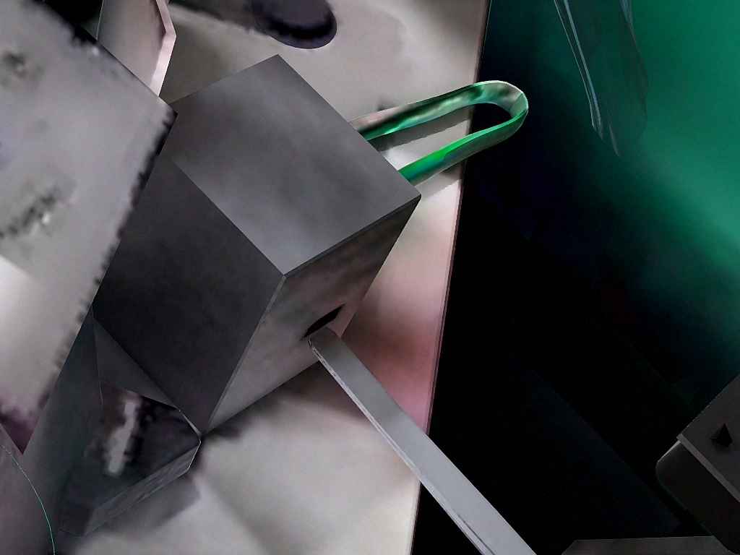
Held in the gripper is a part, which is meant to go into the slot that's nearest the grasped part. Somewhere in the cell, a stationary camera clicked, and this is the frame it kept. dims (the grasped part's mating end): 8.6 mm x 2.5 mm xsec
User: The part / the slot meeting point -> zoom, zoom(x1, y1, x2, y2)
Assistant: zoom(250, 290, 390, 430)
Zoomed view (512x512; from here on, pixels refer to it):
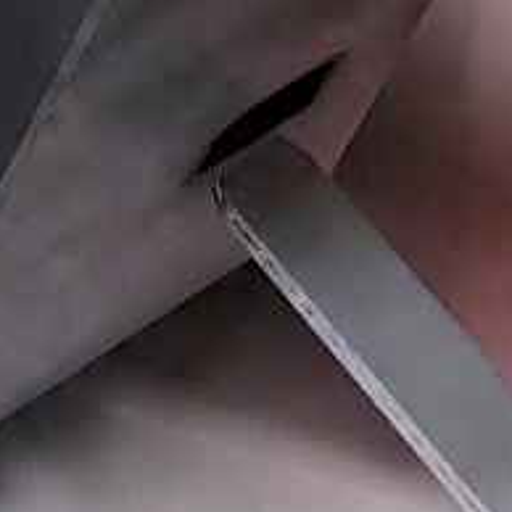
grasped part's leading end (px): (244, 159)
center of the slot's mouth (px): (266, 115)
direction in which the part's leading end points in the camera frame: [-0.67, -0.74, 0.10]
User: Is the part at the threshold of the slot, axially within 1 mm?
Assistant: yes
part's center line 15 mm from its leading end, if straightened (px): (398, 319)
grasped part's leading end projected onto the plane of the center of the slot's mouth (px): (238, 154)
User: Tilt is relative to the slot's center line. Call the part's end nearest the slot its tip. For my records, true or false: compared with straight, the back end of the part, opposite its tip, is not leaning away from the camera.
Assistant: False
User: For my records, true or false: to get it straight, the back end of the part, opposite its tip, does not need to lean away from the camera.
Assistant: True
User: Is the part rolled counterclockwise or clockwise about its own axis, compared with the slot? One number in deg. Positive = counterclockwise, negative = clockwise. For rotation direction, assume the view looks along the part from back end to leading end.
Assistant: -0.8
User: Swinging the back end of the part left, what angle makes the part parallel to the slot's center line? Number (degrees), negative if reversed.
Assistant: -2.4
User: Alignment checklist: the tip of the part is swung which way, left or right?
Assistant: right
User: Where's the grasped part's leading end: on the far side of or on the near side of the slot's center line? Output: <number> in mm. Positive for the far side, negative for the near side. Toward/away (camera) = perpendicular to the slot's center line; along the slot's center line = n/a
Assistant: 2.2
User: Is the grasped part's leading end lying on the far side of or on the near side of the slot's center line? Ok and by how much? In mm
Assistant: 2.2 mm to the far side
